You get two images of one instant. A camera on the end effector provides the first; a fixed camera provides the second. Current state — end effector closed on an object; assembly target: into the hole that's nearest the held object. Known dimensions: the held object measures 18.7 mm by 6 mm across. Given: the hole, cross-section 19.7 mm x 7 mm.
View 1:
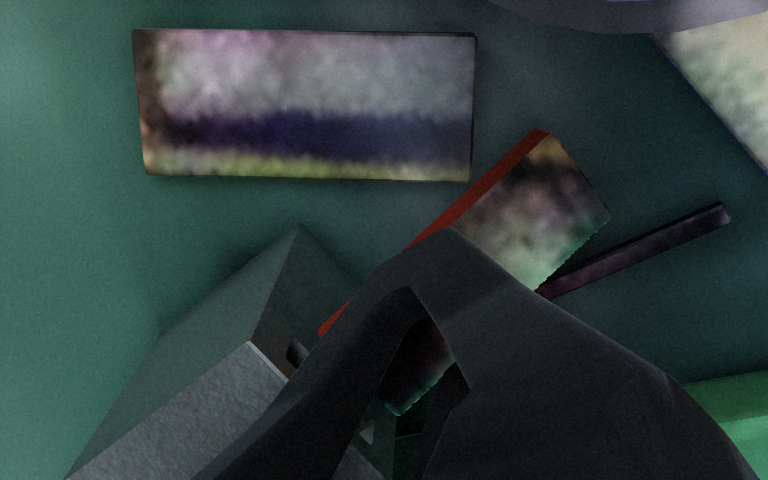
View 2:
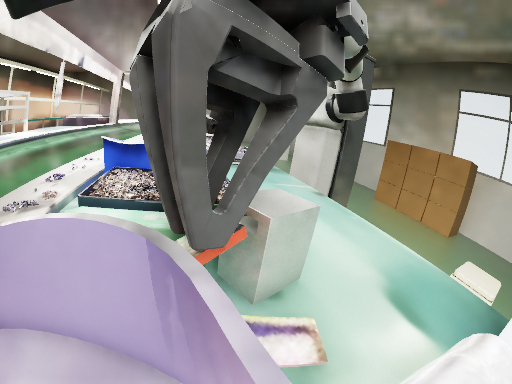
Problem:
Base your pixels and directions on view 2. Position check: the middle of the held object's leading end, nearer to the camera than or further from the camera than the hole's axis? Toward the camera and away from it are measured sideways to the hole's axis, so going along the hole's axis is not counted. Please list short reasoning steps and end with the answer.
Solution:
View 2: leading end at (234, 225), hole at (242, 220)
View 1: leading end at (357, 375), hole at (331, 390)
Let g be the gap along the axis, d the offset away from view 2's camera, and s the offset downward in view 2
s ≈ 1.6 mm
In view 2 it looks 4.5 mm out along the axis: 0.77 g + 0.63 d - 0.01 s = 4.5
In view 1 it looks 0.4 mm across the axis (down is positive): 0.6 d - 0.8 s = 0.4
Solving: g = 3.6 mm, d = 2.8 mm
Answer: further
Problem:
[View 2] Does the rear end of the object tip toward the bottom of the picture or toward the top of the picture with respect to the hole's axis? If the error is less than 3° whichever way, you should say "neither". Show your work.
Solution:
Leading end at (234, 225)
20 mm back along its center line: (197, 246)
If it were straight, that would be at (195, 233)
The difference has a component of 13.3 px toward the bottom of the picture
At about 2.41 px/mm, that's 13.3 / 2.41 = 5.5 mm
Its rear end leans asin(5.5 / 20) = 16° that way, so its leading end points toward the top of the picture
Answer: down
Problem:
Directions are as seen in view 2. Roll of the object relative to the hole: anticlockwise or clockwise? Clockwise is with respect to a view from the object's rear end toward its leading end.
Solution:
anticlockwise
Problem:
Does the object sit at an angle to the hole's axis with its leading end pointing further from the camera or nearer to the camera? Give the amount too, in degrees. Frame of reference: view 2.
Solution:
9° nearer
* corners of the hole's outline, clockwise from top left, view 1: (292, 334), (374, 420), (371, 446), (284, 357)
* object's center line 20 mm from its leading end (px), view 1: (450, 288)
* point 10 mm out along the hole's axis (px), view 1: (381, 354)
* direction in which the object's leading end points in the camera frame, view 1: [-0.73, 0.68, -0.03]
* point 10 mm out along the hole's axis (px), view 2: (225, 223)
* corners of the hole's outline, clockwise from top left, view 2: (230, 205), (258, 221), (256, 235), (229, 218)
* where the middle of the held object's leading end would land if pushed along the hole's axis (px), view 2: (239, 224)
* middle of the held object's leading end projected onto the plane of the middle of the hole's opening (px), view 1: (340, 387)
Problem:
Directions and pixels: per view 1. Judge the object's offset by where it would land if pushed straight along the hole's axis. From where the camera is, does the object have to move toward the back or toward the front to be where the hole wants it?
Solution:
front
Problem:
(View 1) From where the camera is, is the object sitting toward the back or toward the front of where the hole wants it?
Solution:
back
